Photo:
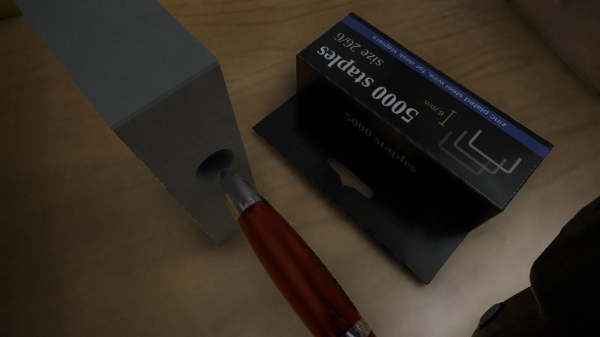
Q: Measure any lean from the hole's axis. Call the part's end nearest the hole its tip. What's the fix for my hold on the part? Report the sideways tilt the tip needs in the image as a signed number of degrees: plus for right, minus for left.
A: -4°
